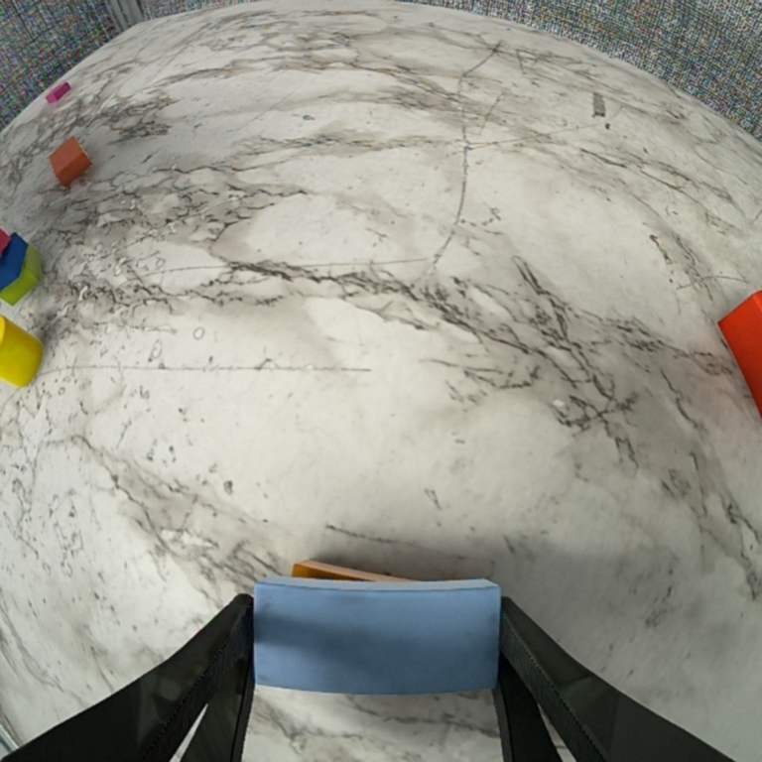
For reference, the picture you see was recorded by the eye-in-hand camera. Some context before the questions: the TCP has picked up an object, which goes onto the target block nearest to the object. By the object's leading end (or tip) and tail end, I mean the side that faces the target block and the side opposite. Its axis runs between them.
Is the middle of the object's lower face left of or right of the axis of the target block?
Left

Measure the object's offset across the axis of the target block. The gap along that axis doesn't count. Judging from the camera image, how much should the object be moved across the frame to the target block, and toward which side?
1 mm toward the right

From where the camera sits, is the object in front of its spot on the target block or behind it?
in front

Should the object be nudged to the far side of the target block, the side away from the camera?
Yes

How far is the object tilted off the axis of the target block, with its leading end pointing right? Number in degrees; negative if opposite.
-3.7

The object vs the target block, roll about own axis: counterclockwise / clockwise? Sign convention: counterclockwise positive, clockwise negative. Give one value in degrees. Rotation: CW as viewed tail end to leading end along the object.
9.1
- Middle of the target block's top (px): (379, 627)
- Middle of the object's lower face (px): (376, 629)
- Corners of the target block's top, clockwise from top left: (292, 562), (485, 595), (467, 681), (277, 647)
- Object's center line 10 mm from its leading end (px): (376, 640)
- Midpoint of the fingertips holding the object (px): (377, 616)
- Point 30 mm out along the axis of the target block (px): (371, 663)
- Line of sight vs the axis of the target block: 16.8°
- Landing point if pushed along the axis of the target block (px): (378, 622)
